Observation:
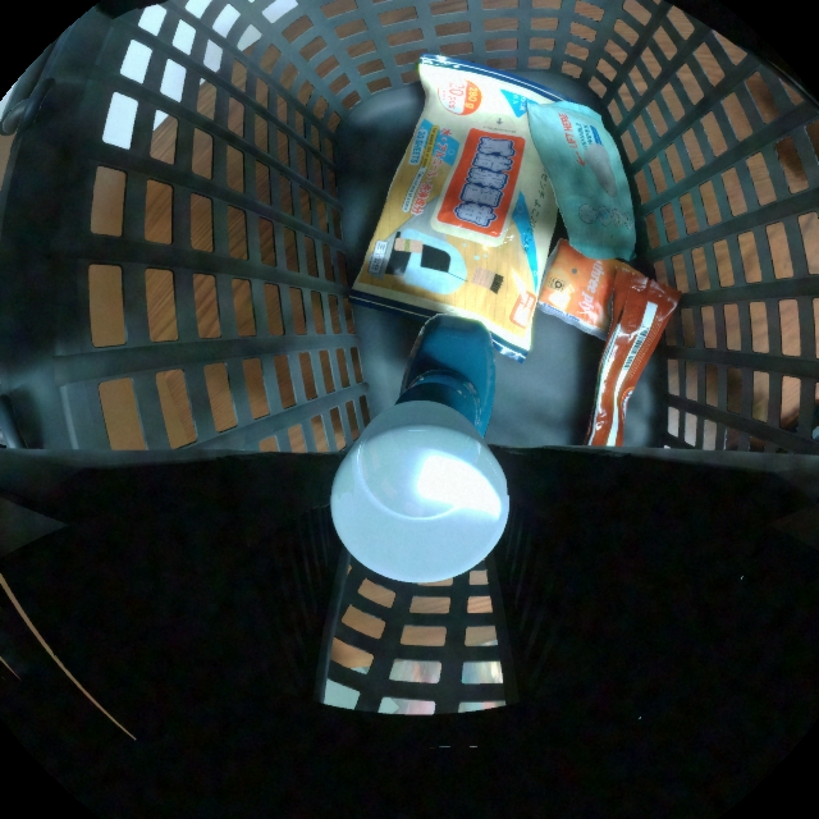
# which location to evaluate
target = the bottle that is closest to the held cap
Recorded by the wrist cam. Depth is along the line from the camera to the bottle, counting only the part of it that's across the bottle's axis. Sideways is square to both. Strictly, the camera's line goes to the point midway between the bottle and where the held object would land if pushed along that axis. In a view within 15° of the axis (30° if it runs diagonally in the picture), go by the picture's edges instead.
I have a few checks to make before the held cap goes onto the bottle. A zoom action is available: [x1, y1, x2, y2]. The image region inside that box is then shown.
[330, 310, 540, 520]
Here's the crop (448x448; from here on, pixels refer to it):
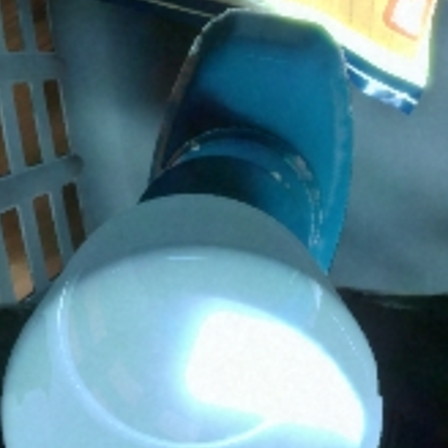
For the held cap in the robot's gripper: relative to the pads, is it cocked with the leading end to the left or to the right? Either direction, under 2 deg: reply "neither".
neither
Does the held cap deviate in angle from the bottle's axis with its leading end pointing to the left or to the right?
left
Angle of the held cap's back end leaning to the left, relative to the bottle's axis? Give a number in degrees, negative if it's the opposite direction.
-8.1
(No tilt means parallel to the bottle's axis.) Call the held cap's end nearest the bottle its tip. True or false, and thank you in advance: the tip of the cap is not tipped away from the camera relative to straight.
False
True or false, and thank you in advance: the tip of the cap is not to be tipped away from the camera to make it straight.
True
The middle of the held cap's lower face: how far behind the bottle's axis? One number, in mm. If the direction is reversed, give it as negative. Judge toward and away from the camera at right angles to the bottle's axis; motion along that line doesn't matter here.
4.9
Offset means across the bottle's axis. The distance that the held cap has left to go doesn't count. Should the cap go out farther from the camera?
No
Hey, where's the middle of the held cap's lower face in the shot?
(192,331)
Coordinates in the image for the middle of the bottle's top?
(216,248)
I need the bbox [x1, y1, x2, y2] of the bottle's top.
[127, 157, 307, 333]
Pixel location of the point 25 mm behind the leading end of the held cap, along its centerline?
(191,428)
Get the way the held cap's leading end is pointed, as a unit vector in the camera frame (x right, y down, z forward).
[0.03, -0.19, 0.98]
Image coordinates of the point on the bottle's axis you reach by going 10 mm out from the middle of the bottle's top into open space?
(205,267)
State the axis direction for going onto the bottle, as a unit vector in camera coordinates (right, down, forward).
[0.19, -0.19, 0.96]
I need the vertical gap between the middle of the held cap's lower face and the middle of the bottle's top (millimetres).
19.2 mm
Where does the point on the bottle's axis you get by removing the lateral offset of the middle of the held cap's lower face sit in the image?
(194,288)
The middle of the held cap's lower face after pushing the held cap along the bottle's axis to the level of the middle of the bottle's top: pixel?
(215,284)
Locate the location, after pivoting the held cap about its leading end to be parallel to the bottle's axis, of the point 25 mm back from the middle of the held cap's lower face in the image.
(145,428)
